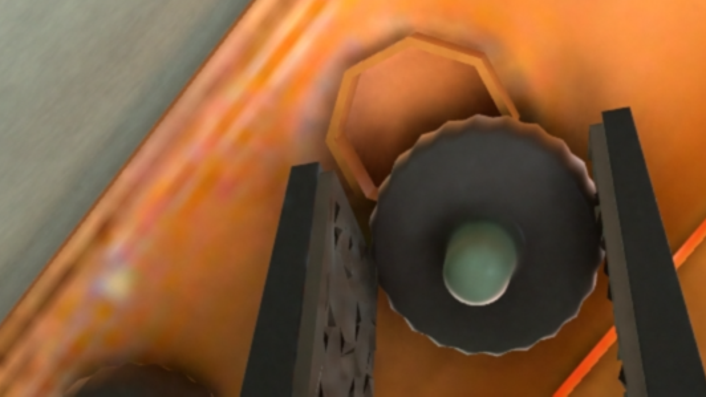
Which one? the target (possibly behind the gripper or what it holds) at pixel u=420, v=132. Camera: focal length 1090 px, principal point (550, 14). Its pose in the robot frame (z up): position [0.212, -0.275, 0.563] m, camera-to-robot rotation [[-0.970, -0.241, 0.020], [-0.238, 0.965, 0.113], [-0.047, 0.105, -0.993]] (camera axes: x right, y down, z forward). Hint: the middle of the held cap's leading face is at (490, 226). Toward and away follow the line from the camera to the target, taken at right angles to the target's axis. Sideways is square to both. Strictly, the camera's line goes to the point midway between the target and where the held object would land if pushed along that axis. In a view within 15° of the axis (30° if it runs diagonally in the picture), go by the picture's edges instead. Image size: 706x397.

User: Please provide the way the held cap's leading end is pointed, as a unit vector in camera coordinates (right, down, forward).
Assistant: [0.03, -0.10, 0.99]

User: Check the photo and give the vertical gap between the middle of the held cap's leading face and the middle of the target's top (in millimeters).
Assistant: 3.1

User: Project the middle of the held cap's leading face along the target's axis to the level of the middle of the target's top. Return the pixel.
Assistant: (492, 220)

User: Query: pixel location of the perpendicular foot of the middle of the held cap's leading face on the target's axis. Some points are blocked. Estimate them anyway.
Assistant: (417, 136)

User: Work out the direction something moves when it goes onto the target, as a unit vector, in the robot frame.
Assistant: [0.00, 0.00, -1.00]

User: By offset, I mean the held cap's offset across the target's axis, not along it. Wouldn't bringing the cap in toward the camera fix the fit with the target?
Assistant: Yes

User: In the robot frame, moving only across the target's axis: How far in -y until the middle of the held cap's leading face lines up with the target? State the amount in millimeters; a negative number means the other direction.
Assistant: +10.9

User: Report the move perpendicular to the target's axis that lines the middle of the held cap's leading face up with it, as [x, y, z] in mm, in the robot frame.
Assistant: [14.4, -10.9, 0.0]

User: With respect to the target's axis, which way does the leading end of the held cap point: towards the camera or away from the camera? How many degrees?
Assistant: 1° away

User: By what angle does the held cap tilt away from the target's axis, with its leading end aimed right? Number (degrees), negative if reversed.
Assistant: -1

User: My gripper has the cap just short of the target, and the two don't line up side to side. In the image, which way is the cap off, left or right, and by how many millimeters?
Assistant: Right, 16.6 mm

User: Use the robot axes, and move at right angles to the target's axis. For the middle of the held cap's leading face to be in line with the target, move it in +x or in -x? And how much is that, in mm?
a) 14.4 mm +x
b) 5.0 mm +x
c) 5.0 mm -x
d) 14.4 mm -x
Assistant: a
